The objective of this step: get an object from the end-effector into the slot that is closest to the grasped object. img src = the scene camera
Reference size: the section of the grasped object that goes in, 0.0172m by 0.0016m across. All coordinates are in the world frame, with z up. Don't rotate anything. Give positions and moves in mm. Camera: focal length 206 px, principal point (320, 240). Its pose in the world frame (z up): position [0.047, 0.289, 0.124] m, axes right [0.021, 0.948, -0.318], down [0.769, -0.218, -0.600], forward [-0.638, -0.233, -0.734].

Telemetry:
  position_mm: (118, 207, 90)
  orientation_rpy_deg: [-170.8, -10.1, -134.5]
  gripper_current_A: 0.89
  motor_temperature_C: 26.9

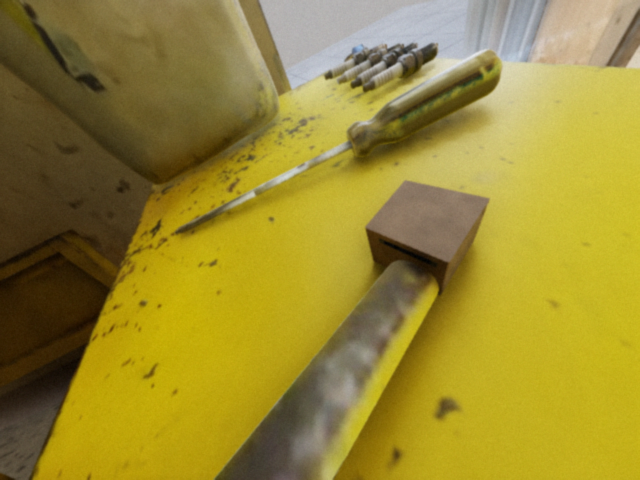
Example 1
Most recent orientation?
[-170.8, -10.1, -134.5]
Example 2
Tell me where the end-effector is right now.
(118, 207, 90)
